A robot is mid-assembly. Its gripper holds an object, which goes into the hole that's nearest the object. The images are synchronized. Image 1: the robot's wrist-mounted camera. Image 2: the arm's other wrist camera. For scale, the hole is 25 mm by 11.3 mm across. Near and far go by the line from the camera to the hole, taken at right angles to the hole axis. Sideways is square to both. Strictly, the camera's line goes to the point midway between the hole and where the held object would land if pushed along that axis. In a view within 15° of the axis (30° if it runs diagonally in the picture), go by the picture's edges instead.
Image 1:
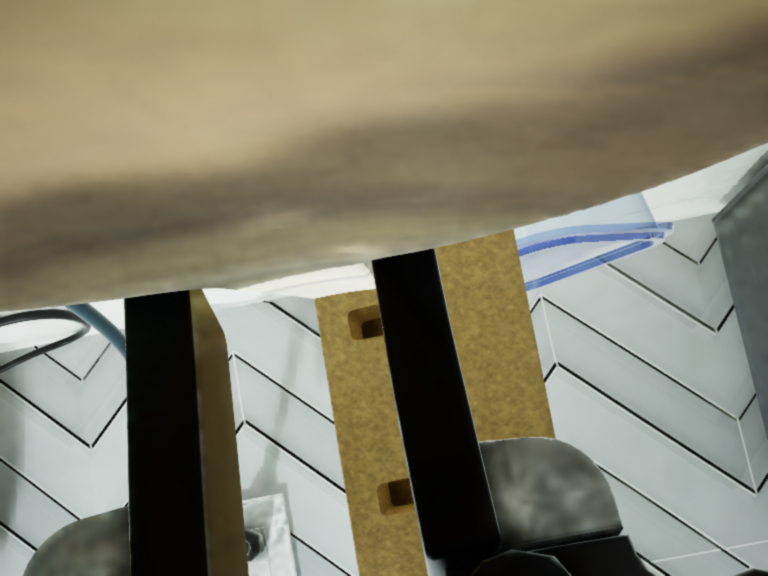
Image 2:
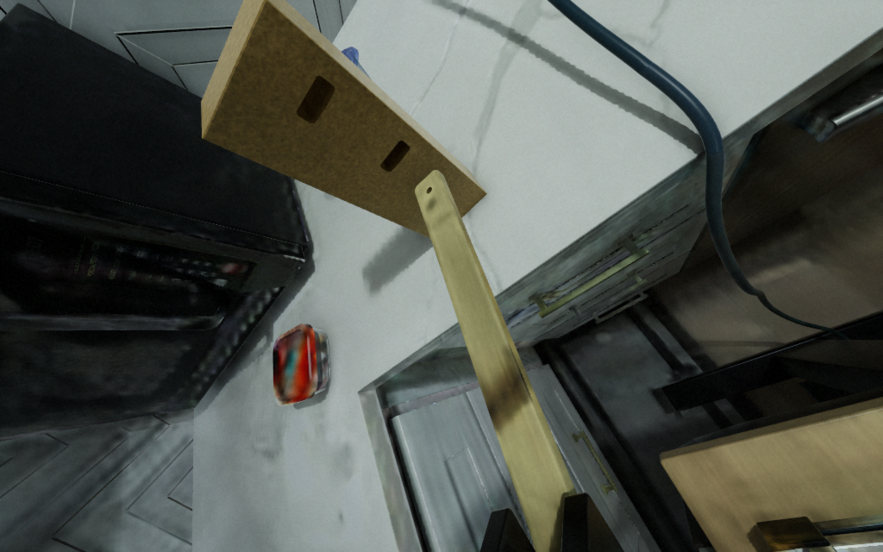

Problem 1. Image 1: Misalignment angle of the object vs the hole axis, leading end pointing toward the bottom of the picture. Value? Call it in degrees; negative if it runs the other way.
-7
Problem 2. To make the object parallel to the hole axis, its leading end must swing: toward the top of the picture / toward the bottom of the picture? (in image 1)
down
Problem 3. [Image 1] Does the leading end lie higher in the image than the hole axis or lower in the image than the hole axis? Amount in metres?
higher, 0.0094 m
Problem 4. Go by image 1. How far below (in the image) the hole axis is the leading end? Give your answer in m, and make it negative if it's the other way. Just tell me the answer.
-0.0094
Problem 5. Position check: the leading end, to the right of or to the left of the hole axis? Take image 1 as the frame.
left
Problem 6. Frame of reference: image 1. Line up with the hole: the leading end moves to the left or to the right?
right
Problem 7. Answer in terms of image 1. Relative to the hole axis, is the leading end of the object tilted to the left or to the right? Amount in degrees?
left, 7°
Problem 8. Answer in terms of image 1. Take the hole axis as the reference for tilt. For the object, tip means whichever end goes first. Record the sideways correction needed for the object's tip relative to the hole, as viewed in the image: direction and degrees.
Right, 7°
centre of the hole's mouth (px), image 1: (383, 319)
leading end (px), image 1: (342, 280)
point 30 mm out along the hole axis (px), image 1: (372, 308)
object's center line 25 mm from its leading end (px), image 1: (339, 277)
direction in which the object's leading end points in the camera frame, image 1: [-0.01, 0.03, 1.00]
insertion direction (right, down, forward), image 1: [0.11, 0.14, 0.98]
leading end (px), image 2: (428, 180)
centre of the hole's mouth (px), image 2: (395, 157)
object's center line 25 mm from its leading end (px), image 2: (437, 204)
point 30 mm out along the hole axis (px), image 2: (410, 182)
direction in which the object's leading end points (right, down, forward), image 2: [-0.26, -0.81, 0.53]
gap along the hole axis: 0.0298 m
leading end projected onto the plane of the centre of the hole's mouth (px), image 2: (412, 156)
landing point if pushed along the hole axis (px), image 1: (355, 293)
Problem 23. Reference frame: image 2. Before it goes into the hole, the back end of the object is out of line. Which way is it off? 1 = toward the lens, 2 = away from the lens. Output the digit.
1
